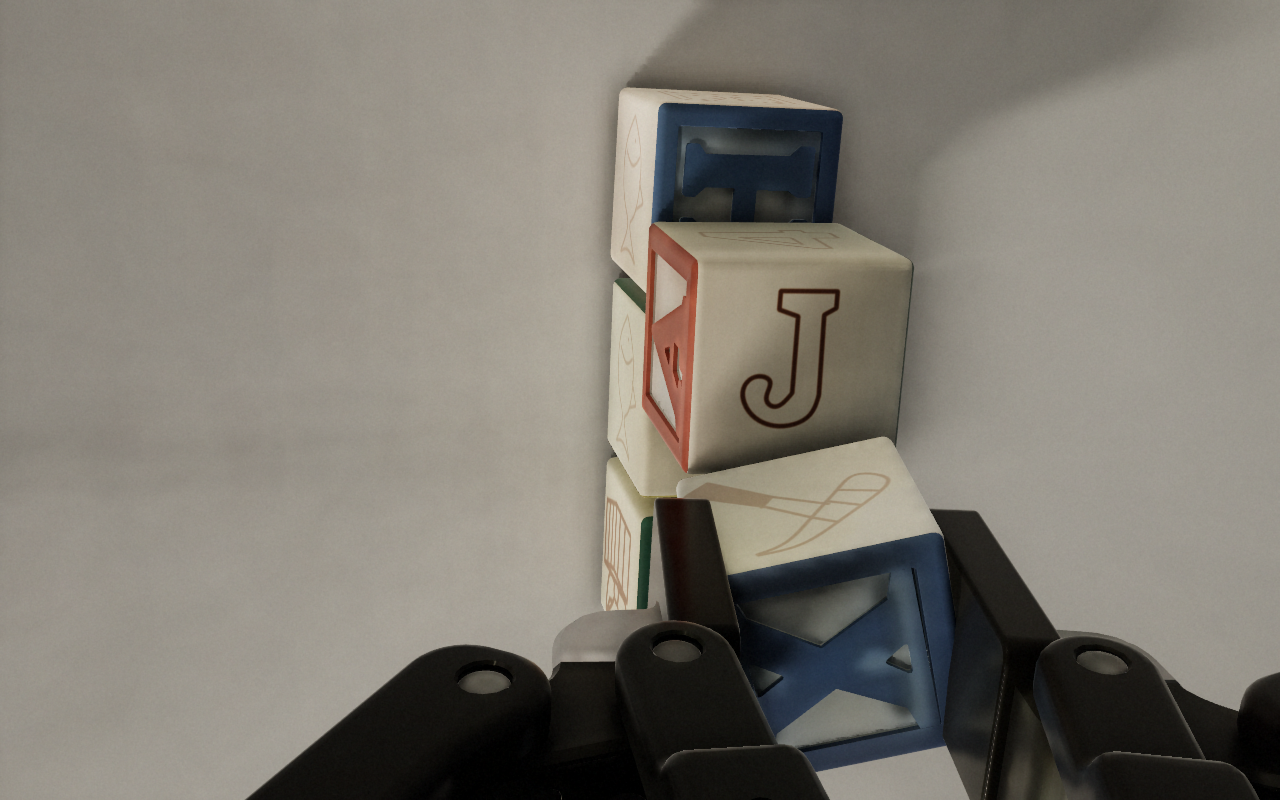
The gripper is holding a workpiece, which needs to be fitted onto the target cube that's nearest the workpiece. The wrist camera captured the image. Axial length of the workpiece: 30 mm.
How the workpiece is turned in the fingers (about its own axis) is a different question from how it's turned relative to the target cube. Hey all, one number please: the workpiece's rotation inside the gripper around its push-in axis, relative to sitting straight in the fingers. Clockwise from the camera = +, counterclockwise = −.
-15°
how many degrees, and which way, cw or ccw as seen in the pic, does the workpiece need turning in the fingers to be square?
15° cw
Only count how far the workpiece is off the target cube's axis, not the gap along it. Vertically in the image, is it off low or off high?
Low
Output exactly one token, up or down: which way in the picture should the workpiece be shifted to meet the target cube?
up
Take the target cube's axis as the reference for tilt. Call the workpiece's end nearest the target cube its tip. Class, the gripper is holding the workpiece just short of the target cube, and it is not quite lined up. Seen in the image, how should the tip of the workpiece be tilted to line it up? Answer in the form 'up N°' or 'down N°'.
down 3°
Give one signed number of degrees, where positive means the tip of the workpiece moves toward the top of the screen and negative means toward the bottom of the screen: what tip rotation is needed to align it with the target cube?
-3
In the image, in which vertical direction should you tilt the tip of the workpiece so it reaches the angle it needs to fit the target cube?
Down
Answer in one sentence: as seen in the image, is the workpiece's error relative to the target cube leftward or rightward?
Its error is rightward.
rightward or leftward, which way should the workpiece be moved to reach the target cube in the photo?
leftward
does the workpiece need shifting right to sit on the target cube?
no
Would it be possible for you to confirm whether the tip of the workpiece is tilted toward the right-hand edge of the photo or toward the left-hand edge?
It is tilted toward the right-hand edge.
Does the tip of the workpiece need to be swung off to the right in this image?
No.
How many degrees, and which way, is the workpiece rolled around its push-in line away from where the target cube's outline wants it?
15° counterclockwise.
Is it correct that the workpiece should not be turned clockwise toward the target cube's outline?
No
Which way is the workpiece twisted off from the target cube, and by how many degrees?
Counterclockwise, 15°
